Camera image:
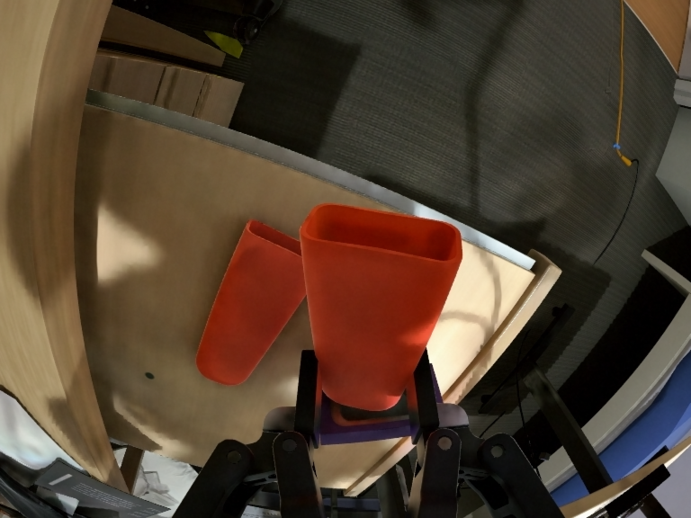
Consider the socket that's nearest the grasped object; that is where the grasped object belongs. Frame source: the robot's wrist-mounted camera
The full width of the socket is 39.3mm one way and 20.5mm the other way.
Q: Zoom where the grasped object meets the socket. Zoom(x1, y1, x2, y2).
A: zoom(220, 230, 500, 510)
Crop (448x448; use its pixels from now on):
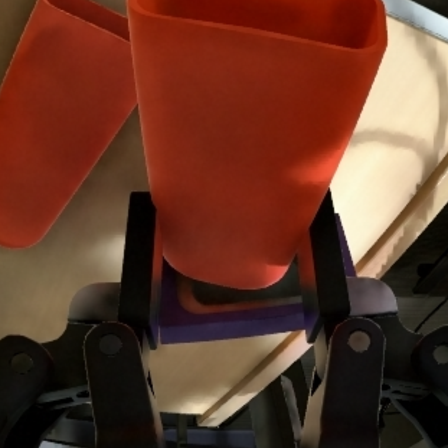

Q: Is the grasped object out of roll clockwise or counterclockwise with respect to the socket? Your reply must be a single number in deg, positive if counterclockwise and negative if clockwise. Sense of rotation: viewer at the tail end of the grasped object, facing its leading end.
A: -19

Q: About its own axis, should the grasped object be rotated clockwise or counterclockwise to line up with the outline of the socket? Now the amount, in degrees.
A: counterclockwise, 19°

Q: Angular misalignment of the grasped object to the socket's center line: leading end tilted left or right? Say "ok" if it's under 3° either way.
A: ok

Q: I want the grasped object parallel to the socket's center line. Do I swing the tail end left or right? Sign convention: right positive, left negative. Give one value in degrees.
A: +1

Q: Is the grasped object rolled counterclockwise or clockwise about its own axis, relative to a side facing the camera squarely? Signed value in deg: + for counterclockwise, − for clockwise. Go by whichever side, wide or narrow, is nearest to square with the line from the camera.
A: -5

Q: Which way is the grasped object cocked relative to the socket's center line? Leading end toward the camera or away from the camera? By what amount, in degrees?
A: toward, 1°

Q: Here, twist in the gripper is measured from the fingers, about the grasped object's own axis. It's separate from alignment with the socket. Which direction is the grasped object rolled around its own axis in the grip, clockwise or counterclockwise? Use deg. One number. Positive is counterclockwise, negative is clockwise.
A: -13
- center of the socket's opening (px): (250, 273)
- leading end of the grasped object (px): (222, 265)
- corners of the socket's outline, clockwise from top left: (187, 250), (302, 239), (314, 293), (193, 307)
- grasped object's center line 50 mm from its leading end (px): (236, 177)
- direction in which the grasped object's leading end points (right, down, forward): [-0.03, 0.76, 0.65]
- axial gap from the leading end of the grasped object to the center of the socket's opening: 2.9 mm
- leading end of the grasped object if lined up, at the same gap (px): (251, 269)
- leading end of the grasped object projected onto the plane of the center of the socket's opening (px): (222, 269)
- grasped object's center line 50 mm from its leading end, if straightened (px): (238, 179)
